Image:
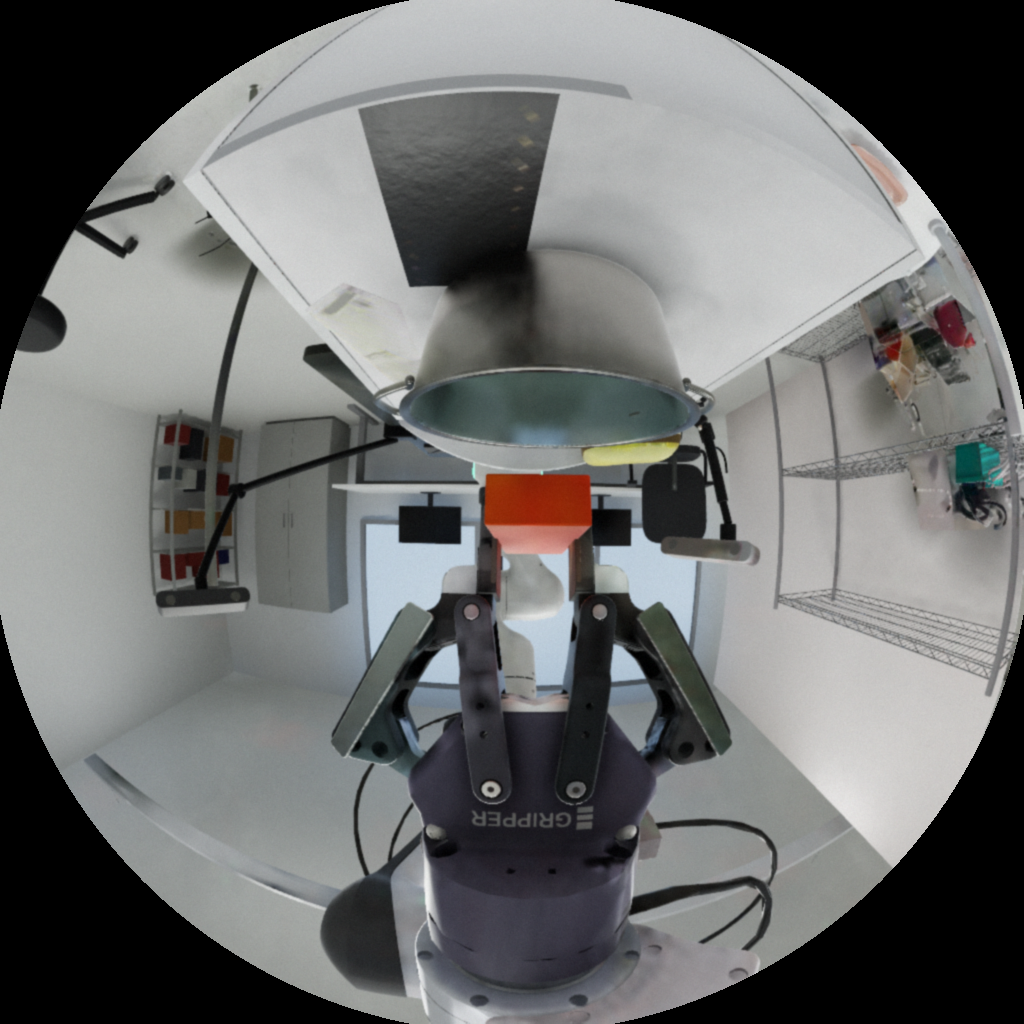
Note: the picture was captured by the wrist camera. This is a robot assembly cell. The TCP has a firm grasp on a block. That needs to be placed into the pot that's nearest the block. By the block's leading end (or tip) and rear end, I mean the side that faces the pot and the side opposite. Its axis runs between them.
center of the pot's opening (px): [549, 421]
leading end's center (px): [535, 507]
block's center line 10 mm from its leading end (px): [534, 532]
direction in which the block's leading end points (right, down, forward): [0.02, -0.98, 0.20]
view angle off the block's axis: 77 degrees
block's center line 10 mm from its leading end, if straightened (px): [534, 532]
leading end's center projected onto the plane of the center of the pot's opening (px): [535, 417]
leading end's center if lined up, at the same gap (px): [548, 507]
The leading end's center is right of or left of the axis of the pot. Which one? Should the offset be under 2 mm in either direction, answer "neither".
left
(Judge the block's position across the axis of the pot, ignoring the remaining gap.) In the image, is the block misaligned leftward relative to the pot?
Yes
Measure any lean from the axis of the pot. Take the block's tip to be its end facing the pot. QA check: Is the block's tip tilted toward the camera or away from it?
The tip is tilted 11° away from the camera.
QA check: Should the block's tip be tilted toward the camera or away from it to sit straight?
The tip should be tilted 11° toward the camera.
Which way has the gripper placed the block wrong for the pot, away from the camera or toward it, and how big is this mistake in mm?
Toward the camera, 7 mm.
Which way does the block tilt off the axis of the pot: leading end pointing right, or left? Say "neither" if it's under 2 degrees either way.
neither
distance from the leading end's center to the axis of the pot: 9 mm
